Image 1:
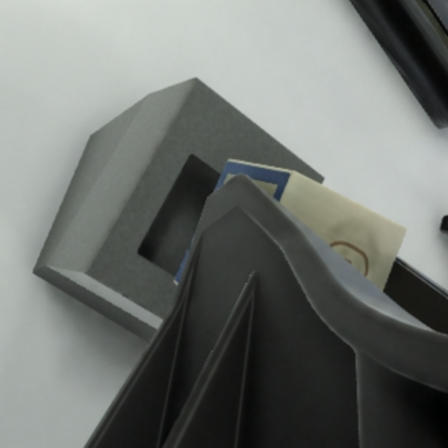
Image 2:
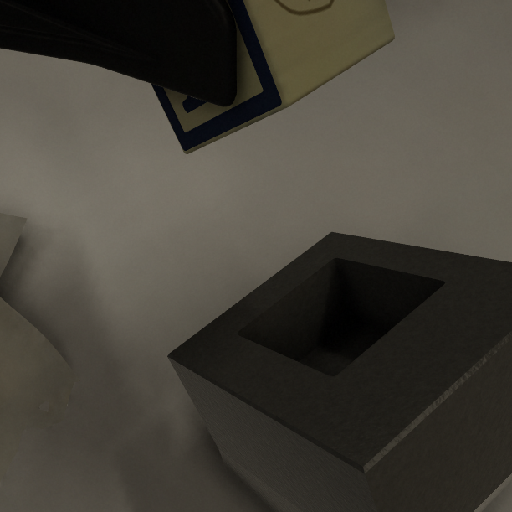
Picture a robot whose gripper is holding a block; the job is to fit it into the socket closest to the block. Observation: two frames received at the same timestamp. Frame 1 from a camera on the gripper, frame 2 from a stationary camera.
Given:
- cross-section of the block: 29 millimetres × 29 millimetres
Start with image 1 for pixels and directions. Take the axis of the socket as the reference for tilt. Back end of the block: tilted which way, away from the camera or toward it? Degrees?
Toward the camera, 6°
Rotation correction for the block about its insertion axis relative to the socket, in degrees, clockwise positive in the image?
+9
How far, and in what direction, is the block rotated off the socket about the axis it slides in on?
9 degrees counterclockwise
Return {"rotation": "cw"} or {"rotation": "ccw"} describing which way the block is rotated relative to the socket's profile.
{"rotation": "ccw"}
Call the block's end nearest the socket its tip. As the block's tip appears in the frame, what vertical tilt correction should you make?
Tip tilted down
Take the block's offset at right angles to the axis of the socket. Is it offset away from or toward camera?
Toward
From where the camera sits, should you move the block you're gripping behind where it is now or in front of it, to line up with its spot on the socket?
Behind
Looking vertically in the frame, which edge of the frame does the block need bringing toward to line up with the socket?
The top edge
